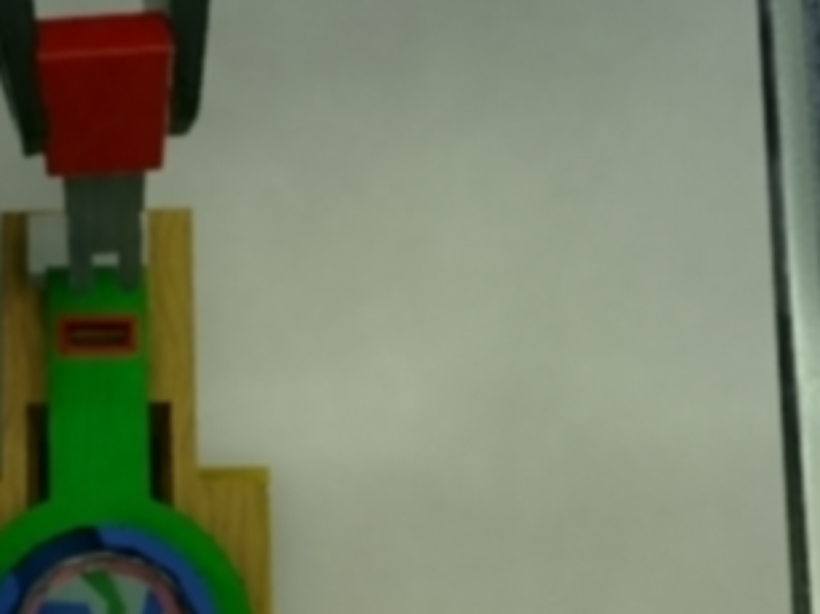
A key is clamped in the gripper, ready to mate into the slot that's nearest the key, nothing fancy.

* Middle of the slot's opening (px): (97, 335)
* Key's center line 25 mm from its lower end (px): (104, 190)
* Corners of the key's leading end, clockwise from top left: (74, 287), (135, 283), (136, 294), (74, 299)
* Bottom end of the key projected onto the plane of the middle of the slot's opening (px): (105, 350)
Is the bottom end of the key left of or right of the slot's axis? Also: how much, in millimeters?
2.1 mm right
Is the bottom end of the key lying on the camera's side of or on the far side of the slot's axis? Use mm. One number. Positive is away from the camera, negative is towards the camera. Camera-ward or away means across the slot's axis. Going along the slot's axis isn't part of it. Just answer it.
-4.5
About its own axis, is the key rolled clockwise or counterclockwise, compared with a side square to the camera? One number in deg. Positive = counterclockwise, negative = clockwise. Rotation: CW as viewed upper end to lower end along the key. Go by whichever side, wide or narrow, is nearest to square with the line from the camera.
3
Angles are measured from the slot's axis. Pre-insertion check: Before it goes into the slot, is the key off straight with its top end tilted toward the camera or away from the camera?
Its top end is tilted 17° away from the camera.
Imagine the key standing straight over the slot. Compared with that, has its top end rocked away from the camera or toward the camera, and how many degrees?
Away from the camera, 17 degrees.
